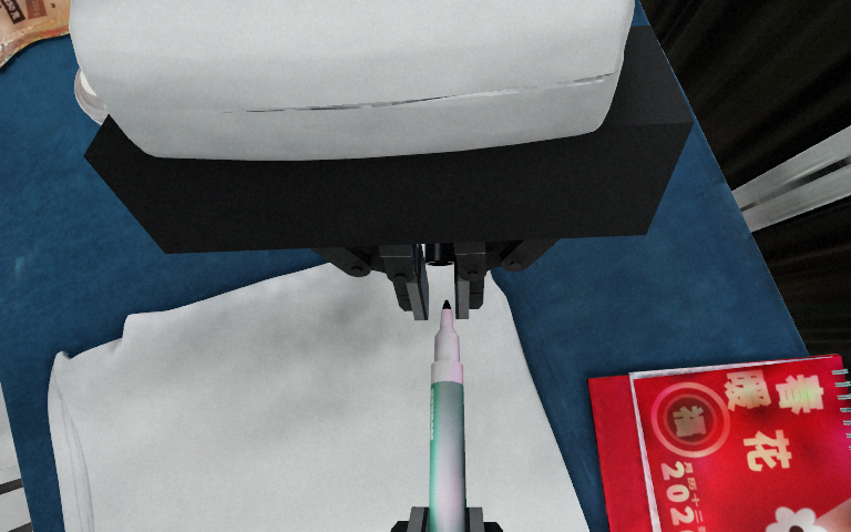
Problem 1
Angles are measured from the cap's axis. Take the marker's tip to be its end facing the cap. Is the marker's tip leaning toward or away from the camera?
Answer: It's leaning away from the camera.
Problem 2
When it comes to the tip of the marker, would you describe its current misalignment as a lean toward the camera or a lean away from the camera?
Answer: Away
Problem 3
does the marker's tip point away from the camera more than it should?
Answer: yes
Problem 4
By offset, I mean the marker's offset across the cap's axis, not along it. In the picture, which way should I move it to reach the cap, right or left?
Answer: left
